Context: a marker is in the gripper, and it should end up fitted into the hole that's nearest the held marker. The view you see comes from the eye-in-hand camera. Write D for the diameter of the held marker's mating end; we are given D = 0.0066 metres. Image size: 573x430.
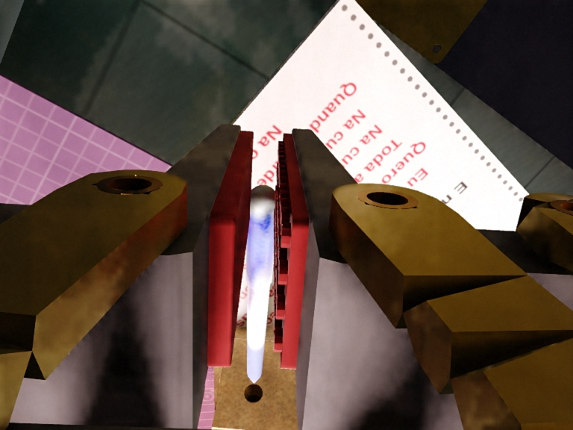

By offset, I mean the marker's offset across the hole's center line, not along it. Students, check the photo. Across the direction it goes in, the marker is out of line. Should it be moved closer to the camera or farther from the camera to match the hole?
Closer

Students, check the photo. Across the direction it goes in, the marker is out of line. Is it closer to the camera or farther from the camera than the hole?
Farther

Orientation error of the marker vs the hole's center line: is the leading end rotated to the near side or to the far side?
Far side

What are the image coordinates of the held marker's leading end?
(254, 381)

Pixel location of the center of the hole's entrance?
(253, 393)

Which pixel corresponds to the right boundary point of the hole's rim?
(262, 392)

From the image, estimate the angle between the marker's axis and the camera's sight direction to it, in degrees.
16°

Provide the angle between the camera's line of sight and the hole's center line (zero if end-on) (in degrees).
22°

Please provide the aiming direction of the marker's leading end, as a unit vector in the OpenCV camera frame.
[-0.07, 0.57, 0.82]

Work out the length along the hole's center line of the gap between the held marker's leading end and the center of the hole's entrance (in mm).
11.1 mm

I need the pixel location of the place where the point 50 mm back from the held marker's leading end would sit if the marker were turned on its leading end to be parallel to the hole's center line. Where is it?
(253, 330)

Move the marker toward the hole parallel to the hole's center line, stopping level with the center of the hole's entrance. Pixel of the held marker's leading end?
(254, 390)
